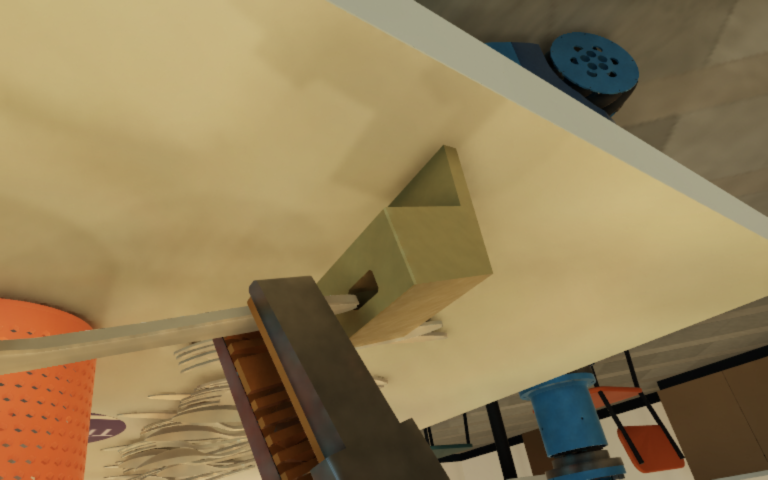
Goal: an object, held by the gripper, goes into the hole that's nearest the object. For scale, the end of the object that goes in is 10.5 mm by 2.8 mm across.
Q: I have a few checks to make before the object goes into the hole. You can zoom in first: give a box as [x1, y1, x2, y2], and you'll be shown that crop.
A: [320, 260, 440, 380]
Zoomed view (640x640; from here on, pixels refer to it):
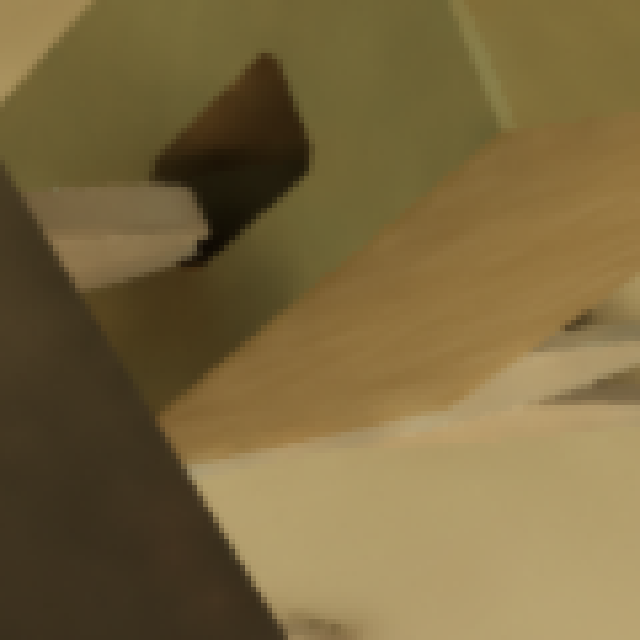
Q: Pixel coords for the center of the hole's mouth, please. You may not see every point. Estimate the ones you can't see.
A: (227, 165)
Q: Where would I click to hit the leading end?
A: (194, 224)
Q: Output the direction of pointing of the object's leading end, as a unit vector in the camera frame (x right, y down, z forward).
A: [0.66, -0.02, 0.75]
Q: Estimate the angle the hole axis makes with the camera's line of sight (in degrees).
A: 56°
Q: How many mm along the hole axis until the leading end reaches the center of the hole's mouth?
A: 2.2 mm
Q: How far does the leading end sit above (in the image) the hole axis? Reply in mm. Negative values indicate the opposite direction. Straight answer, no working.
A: -2.8
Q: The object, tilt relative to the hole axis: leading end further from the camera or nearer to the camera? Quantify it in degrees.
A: further, 12°
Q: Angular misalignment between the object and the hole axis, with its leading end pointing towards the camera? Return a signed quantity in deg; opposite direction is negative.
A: -12
